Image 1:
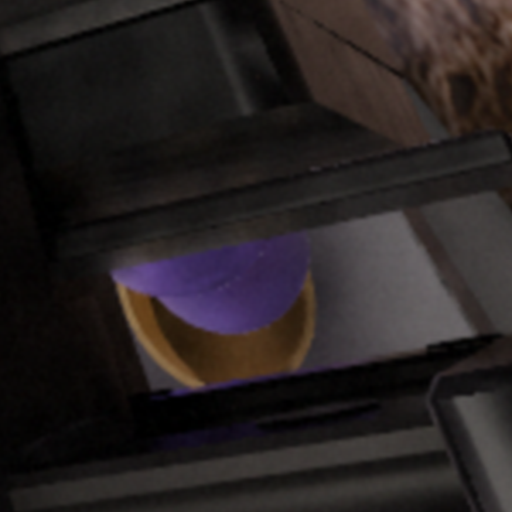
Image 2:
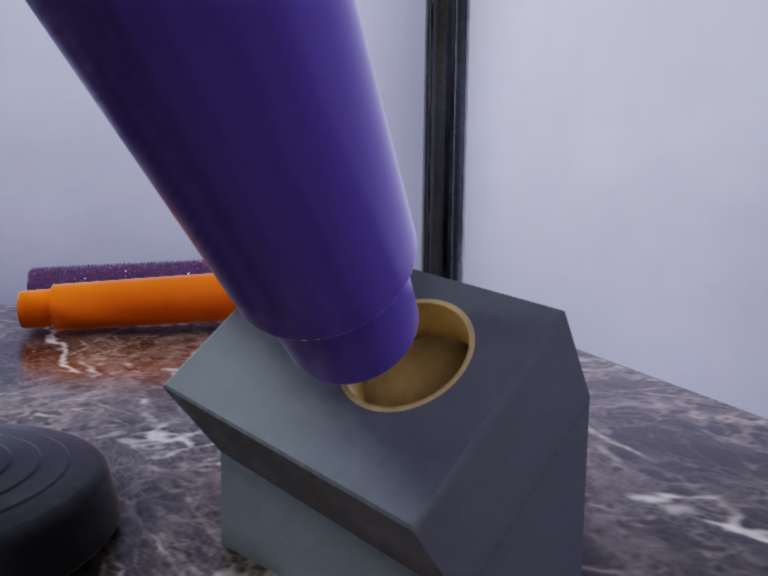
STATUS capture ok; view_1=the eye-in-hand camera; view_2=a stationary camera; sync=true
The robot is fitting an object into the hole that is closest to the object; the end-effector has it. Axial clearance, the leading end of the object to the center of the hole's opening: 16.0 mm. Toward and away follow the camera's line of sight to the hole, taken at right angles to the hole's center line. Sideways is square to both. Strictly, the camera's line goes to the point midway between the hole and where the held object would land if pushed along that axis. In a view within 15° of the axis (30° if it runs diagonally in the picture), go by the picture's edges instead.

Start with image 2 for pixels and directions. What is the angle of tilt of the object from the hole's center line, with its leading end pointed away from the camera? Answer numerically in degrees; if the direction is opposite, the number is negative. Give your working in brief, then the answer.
If it were straight, the object would be seen about 49° from end-on
It's seen about 36° from end-on
Its back end leans 49 - 36 = 13° toward the camera, so its leading end points away from the camera
Answer: 13
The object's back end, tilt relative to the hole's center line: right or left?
right
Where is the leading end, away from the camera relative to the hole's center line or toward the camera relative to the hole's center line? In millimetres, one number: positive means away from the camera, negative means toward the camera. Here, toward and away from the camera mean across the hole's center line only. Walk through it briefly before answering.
Image 2: leading end at (353, 327), hole at (405, 352)
Image 1: leading end at (221, 240), hole at (211, 282)
Let g be the gap along the axis, d the offset away from image 2's camera, and s the offset to the right in image 2
s ≈ -6.3 mm
In image 2 it looks 8.3 mm out along the axis: 0.71 g + 0.7 d + 0.02 s = 8.3
In image 1 it looks -5.7 mm across the axis (down is positive): 0.96 d + 0.27 s = -5.7
Solving: g = 16.0 mm, d = -4.2 mm
Answer: -4.2
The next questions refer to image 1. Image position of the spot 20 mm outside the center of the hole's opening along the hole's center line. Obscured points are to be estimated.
(167, 260)
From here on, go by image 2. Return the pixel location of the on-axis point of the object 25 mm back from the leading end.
(314, 241)
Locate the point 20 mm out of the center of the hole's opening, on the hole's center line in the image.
(368, 282)
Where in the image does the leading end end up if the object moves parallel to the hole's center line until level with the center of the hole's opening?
(384, 380)
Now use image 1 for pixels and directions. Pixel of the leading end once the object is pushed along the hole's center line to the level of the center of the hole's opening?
(254, 259)
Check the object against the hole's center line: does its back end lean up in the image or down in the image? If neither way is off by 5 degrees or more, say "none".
up
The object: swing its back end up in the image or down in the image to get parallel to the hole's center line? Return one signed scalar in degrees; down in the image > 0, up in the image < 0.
11
